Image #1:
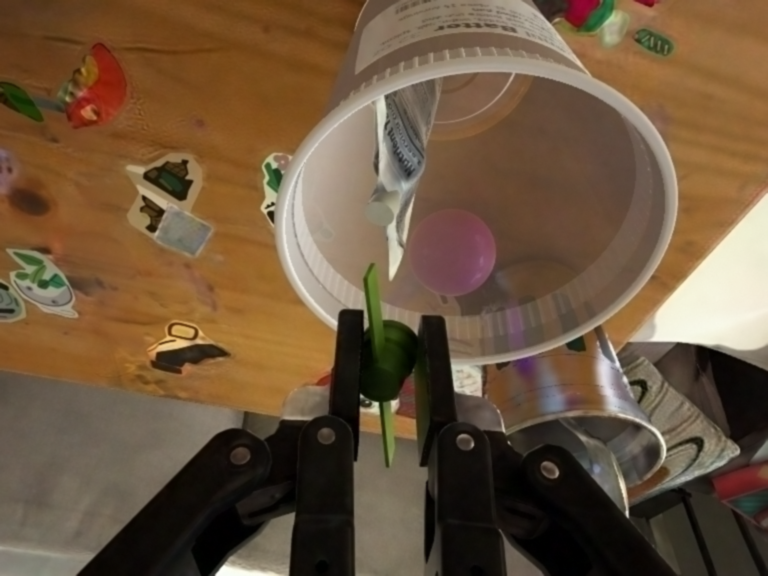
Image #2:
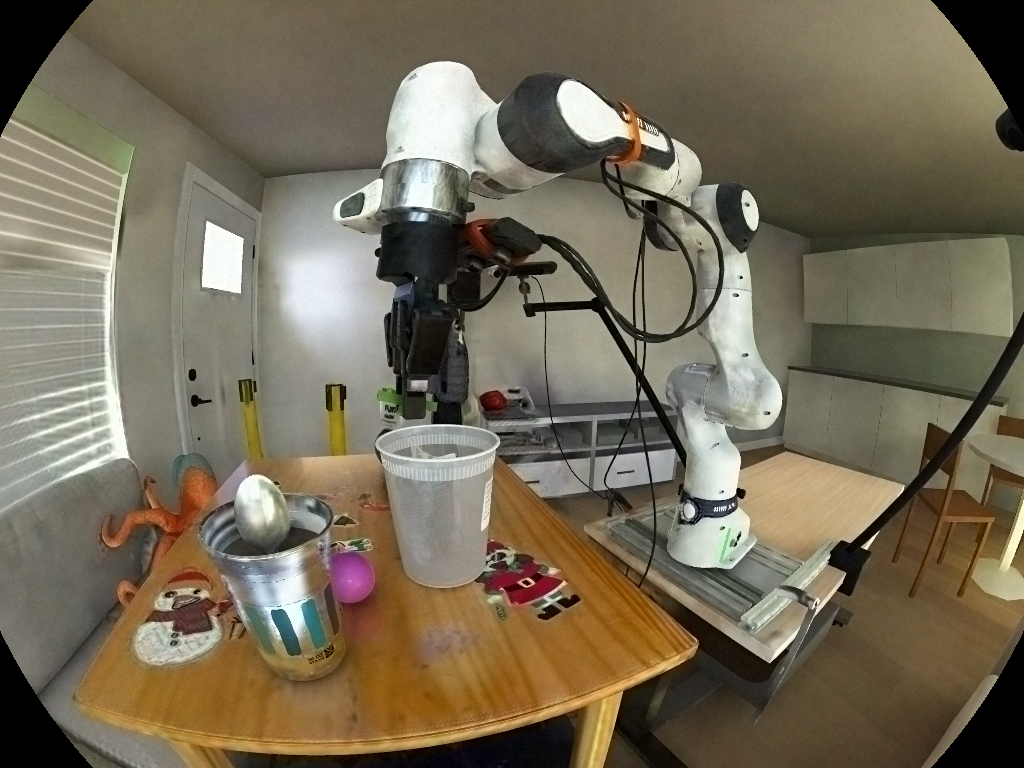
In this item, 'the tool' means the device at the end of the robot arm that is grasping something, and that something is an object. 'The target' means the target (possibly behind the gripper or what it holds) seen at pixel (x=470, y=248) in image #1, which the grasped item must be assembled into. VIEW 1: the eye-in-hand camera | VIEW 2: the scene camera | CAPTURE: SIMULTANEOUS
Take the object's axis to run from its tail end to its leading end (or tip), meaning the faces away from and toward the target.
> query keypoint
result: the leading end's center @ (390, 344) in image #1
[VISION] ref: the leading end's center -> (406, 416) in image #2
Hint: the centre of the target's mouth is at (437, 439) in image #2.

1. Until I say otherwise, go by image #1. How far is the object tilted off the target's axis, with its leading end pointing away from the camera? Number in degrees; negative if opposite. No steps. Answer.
17

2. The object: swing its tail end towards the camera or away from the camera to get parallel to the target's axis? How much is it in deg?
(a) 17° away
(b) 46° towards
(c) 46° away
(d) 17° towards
a

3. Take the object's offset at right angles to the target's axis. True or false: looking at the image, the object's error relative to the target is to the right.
False

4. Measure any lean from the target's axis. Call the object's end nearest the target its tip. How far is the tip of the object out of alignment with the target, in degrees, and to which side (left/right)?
9 degrees, right

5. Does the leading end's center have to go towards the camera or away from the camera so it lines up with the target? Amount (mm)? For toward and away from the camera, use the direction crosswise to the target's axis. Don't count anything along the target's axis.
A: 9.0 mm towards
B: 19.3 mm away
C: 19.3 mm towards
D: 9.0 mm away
C

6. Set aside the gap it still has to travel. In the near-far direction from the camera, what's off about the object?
It's too far from the camera.
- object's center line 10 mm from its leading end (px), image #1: (384, 363)
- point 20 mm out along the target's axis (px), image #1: (476, 296)
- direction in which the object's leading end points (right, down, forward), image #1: [0.19, -0.48, 0.85]
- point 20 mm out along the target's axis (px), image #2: (436, 418)
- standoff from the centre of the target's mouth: 19.8 mm
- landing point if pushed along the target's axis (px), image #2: (407, 436)
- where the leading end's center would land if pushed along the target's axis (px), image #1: (391, 297)
